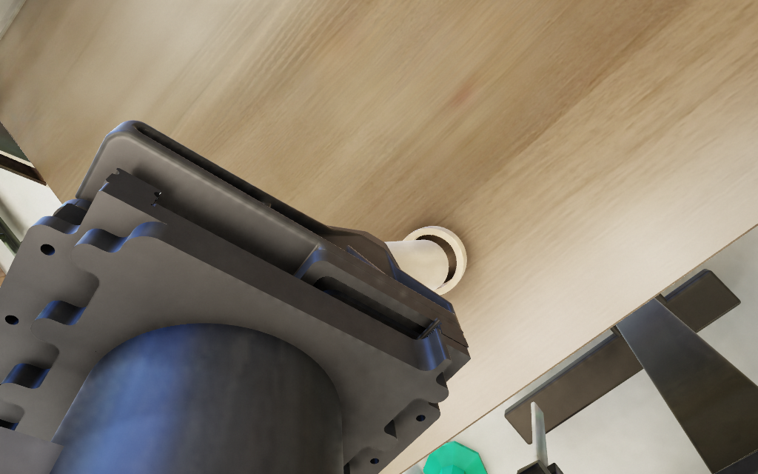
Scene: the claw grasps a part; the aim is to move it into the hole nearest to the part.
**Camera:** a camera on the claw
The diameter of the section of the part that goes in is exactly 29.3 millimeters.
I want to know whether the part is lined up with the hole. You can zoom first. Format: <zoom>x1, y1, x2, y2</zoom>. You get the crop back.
<zoom>350, 210, 470, 330</zoom>
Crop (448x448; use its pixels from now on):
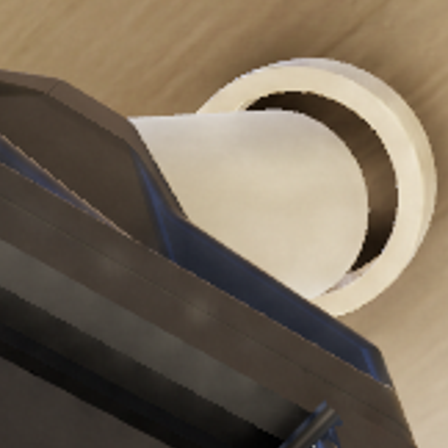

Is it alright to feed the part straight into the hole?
Not yet. Tilt the part's back end 11.0 degrees right and 4.2 degrees down in the image, pivoting on its leading end. Then guide it straight in.
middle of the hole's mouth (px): [294, 194]
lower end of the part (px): [277, 206]
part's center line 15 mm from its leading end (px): [236, 214]
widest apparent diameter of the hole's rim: 209 px
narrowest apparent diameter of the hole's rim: 199 px
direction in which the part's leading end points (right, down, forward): [0.48, -0.02, 0.88]
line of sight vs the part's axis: 23.5 degrees
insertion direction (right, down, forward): [0.30, -0.10, 0.95]
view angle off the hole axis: 14.7 degrees
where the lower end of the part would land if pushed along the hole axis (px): [293, 194]
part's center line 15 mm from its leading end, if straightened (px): [255, 223]
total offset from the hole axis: 0.2 mm
